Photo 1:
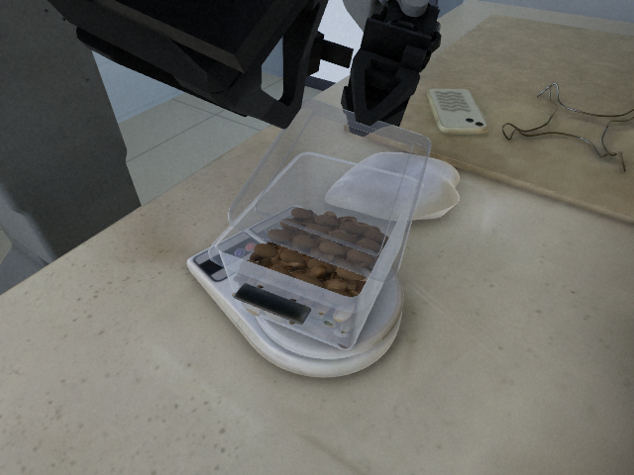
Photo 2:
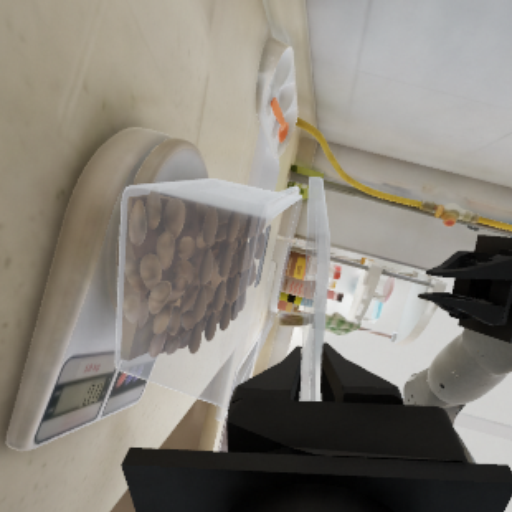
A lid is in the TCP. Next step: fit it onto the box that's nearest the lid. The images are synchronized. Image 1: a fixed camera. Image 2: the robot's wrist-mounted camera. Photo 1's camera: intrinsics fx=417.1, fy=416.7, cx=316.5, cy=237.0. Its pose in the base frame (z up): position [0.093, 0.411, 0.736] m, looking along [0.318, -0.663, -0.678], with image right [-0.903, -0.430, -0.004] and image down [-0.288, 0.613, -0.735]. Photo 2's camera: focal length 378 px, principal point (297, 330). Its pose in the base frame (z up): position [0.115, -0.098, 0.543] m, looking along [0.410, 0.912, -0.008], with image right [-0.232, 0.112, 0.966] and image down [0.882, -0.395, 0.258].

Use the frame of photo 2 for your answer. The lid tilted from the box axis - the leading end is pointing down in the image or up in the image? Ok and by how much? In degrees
Down, 13 degrees
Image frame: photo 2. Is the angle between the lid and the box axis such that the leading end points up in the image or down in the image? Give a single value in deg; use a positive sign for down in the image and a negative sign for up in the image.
13
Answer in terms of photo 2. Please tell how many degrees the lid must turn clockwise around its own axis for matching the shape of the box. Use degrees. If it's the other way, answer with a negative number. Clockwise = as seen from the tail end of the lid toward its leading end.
7
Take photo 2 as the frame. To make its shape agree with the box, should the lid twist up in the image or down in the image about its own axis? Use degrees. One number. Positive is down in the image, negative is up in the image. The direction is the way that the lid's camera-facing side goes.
-7
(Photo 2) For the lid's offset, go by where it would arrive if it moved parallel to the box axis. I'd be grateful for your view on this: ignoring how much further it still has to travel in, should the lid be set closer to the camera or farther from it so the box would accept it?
farther
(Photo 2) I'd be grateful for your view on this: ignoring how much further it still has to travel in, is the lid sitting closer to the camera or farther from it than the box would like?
closer
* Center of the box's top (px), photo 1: (325, 210)
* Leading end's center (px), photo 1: (340, 180)
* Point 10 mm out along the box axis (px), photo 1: (325, 201)
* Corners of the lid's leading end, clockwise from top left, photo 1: (302, 104), (430, 146), (393, 287), (223, 224)
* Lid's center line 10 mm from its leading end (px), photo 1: (342, 171)
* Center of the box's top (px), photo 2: (272, 287)
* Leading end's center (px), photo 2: (304, 293)
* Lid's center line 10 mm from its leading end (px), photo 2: (319, 293)
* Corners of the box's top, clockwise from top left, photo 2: (269, 216), (303, 194), (273, 321), (228, 420)
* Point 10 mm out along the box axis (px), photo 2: (285, 290)
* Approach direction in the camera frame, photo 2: [-0.97, -0.26, 0.01]
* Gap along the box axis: 2.39 cm
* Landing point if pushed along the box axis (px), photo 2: (270, 284)
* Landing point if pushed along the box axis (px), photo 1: (339, 203)
